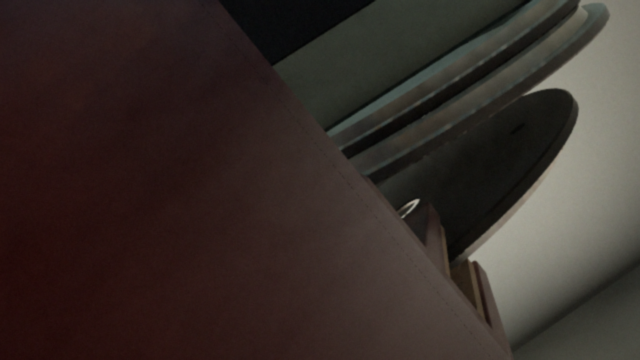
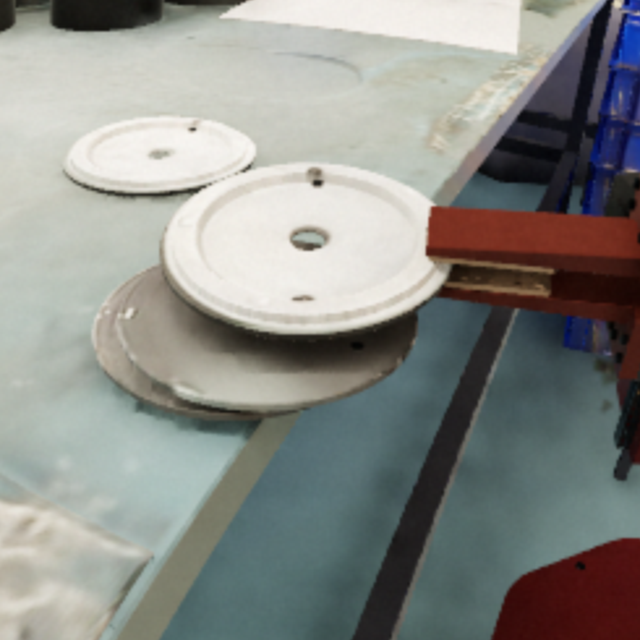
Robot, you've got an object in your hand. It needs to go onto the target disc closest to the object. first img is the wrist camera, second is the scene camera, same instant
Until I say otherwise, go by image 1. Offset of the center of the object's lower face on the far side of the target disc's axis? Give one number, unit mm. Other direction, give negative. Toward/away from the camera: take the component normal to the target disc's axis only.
-8

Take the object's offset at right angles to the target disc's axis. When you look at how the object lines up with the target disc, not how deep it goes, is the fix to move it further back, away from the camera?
Yes

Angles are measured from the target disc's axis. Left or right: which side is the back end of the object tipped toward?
Right

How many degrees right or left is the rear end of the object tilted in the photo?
7° right.

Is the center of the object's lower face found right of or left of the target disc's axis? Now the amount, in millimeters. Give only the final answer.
left, 17 mm
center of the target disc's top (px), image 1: x=427, y=118
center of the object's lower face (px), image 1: x=400, y=212
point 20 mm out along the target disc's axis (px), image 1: x=468, y=187
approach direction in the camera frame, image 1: [-0.53, -0.84, -0.13]
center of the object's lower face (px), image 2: x=307, y=243
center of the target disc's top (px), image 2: x=267, y=307
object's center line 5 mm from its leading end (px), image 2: x=308, y=229
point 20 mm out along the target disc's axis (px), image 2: x=268, y=249
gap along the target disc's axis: 15 mm
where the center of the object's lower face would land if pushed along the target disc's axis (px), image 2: x=306, y=284
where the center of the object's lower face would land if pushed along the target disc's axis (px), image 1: x=367, y=160

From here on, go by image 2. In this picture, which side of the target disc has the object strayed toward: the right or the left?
It has strayed toward the right.

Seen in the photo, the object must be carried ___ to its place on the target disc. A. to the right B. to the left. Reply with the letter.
B
